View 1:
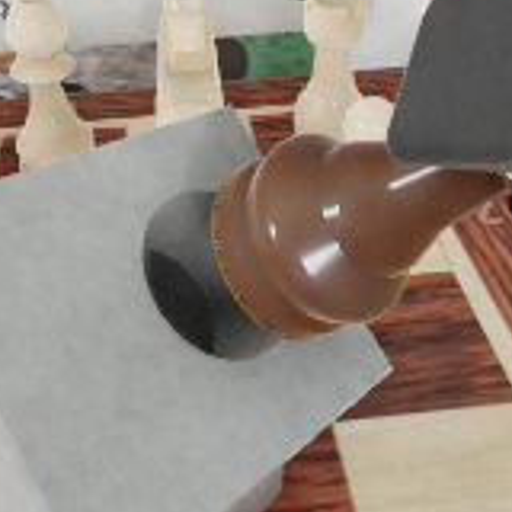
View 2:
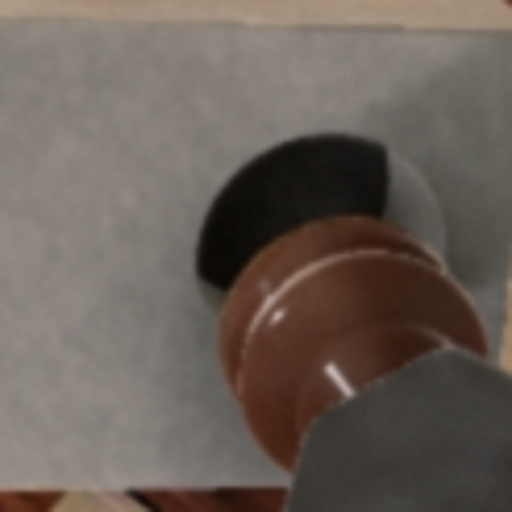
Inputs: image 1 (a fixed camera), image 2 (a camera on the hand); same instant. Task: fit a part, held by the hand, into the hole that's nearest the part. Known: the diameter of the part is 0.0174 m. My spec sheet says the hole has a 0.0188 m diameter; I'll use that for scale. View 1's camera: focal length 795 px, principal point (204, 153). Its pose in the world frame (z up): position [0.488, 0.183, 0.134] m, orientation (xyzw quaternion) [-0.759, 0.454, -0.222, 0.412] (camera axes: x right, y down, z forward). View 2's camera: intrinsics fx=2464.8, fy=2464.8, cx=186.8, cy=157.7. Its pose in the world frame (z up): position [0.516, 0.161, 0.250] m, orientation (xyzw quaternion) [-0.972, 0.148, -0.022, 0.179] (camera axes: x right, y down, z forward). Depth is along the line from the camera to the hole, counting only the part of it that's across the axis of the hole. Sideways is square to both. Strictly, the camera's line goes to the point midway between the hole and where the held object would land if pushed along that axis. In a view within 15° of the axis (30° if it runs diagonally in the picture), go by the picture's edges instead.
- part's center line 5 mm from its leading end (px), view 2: (357, 361)
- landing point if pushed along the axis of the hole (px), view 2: (302, 275)
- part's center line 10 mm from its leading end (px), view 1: (363, 211)
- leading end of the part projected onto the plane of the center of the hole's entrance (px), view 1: (221, 289)
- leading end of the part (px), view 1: (283, 249)
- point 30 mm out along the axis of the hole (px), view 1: (434, 129)
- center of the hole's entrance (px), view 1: (221, 271)
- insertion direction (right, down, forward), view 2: [-0.18, -0.30, 0.93]
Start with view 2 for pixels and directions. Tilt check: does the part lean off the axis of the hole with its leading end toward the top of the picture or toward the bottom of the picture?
up
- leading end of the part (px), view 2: (336, 328)
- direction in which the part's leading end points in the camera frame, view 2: [-0.23, -0.39, 0.89]
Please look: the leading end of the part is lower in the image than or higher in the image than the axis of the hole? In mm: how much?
1.5 mm lower
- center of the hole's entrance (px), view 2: (321, 256)
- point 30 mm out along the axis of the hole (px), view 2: (434, 420)
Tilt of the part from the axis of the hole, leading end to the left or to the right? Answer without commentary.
left
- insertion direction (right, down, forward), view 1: [-0.53, 0.47, 0.70]
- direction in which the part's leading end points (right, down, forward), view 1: [-0.62, 0.40, 0.68]
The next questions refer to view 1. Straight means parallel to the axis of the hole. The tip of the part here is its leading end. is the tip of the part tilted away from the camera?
no
